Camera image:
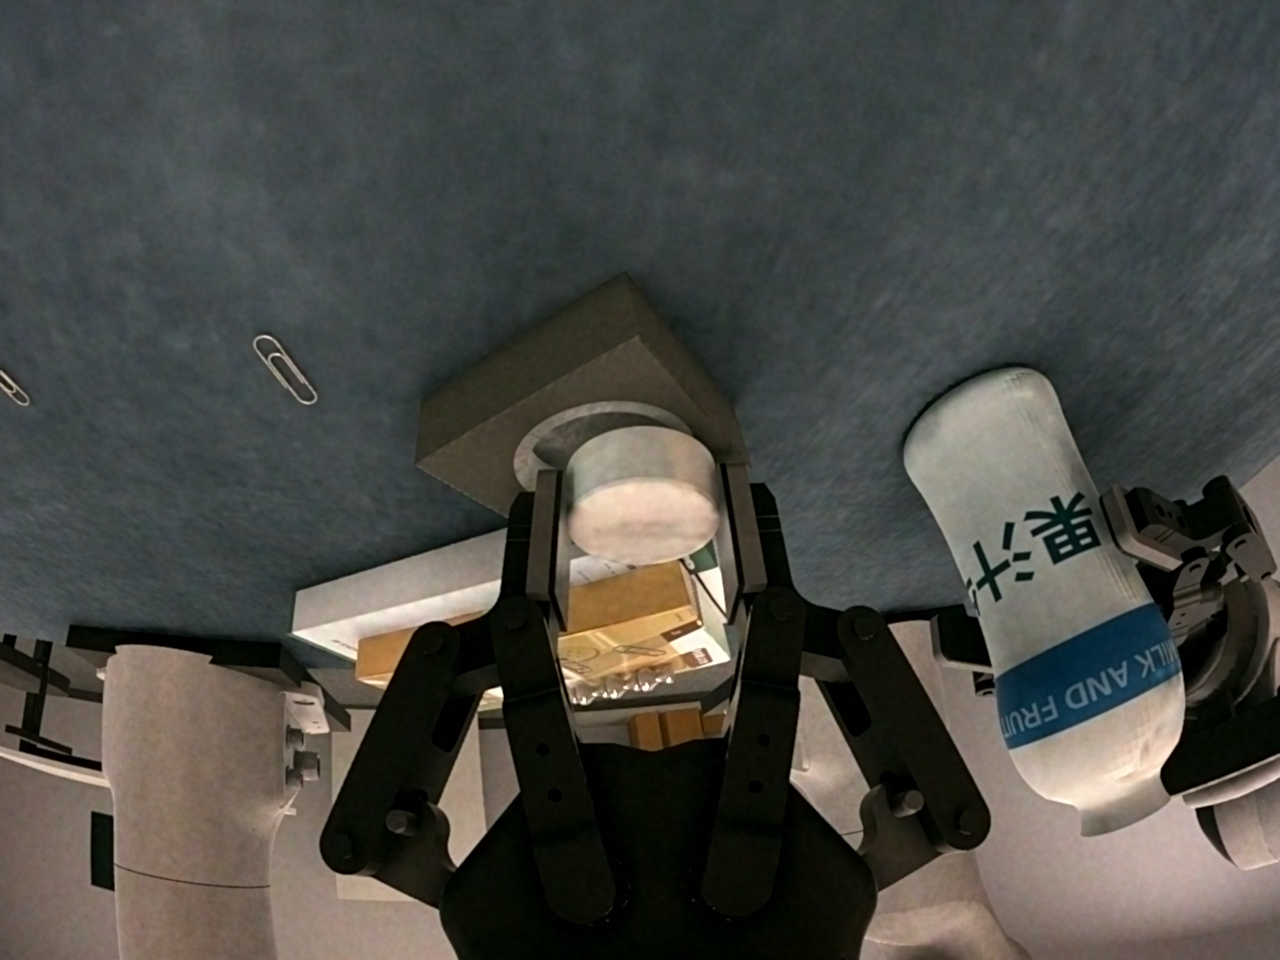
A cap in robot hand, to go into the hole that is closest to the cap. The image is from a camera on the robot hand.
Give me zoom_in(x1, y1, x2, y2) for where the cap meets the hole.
zoom_in(440, 230, 860, 650)
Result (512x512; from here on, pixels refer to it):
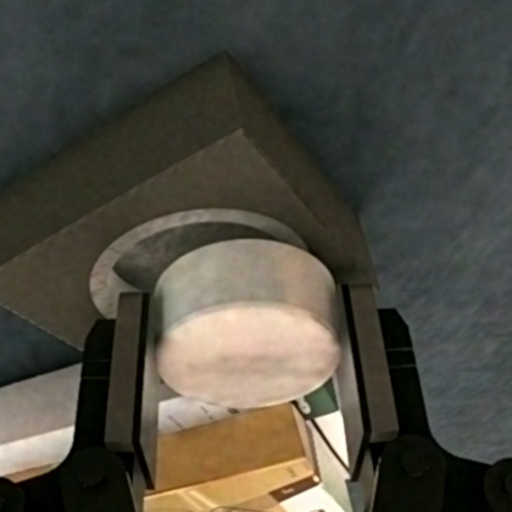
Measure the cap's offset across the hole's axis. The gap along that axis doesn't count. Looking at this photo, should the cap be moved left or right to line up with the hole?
It should be moved left.
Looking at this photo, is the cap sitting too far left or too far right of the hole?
It's sitting too far right.
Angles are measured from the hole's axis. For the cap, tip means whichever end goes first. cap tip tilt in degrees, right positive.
5.6
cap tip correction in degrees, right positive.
-5.6
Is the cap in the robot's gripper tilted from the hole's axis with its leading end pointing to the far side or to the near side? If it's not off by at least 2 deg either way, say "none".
Far side
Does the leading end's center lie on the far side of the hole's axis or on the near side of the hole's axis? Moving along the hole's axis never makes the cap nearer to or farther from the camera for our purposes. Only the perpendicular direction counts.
Far side
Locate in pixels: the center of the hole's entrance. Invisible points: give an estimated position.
(201, 283)
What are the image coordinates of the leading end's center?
(244, 299)
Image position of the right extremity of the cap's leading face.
(335, 292)
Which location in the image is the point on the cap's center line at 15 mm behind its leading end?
(247, 355)
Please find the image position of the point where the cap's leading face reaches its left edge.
(155, 306)
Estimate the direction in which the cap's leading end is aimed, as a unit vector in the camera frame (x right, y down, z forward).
[-0.04, -0.79, 0.61]
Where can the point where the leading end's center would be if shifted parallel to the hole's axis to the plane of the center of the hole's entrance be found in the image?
(243, 289)
